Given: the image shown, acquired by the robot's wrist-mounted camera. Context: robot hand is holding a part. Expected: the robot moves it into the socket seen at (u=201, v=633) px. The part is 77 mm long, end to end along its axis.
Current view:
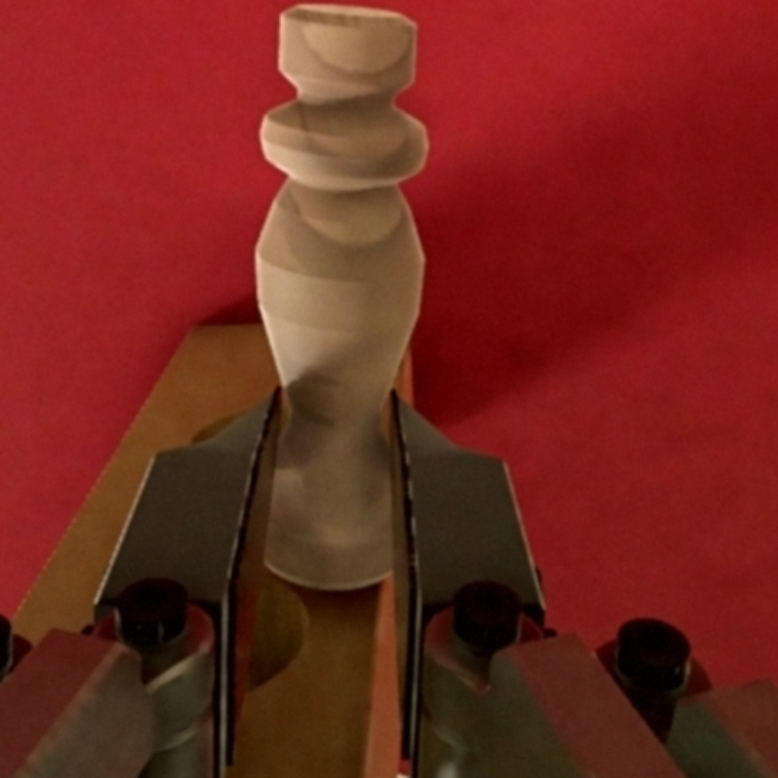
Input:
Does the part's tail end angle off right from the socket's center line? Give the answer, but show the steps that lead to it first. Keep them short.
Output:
Leading end at (329, 549)
50 mm back along its center line: (358, 213)
If it were straight, that would be at (304, 213)
The difference has a component of 52.8 px right
At about 7.45 px/mm, that's 52.8 / 7.45 = 7.1 mm
Its tail end leans asin(7.1 / 50) = 8° that way, so its leading end points left
=> Yes
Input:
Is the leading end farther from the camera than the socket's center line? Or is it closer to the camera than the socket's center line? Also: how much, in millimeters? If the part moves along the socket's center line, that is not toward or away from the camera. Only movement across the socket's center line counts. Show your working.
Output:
Leading end at (329, 549), socket at (201, 633)
Gap along the axis ≈ 6.4 mm
Pushed straight in, it lands at (332, 588)
Its miss has a component of 21.9 px farther from the camera
Scale that way ≈ 4.59 px/mm
Offset = 21.9 / 4.59 = 4.8 mm
=> 4.8 mm farther
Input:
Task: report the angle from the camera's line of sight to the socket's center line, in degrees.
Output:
54
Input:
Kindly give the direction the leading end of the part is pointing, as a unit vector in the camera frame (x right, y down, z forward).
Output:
[-0.09, 0.98, 0.19]
